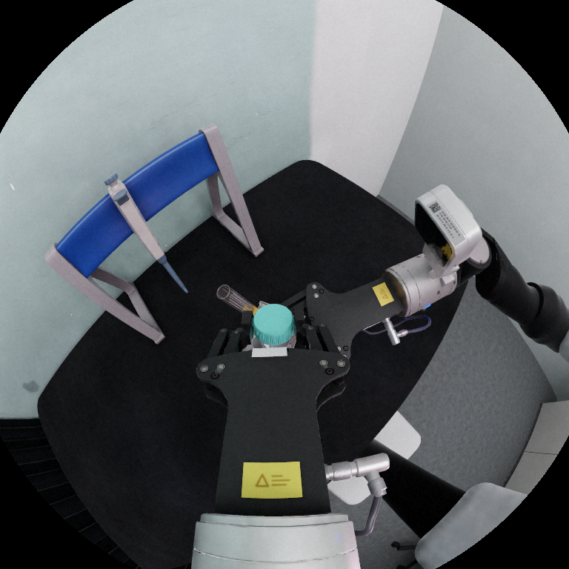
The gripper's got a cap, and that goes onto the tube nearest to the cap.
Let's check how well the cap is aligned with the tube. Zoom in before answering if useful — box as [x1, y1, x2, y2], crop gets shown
[240, 280, 340, 380]
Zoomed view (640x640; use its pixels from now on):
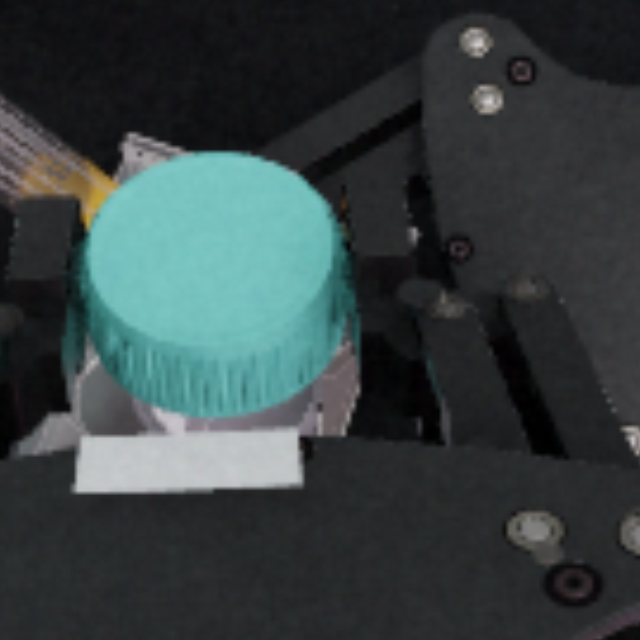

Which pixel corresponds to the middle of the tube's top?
[225, 373]

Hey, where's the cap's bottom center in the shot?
[217, 309]

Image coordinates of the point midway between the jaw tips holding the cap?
[213, 213]

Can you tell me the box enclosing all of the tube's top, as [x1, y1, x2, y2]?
[129, 280, 322, 469]

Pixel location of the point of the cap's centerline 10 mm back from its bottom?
[212, 262]

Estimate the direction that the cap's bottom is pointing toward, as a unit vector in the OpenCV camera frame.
[0.03, 0.73, 0.68]

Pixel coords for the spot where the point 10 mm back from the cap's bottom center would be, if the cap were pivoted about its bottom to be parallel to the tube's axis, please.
[213, 292]

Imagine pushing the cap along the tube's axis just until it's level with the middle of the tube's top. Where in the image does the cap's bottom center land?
[223, 337]

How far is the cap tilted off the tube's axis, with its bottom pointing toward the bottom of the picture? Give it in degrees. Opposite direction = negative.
24

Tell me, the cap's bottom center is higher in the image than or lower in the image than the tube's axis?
Higher
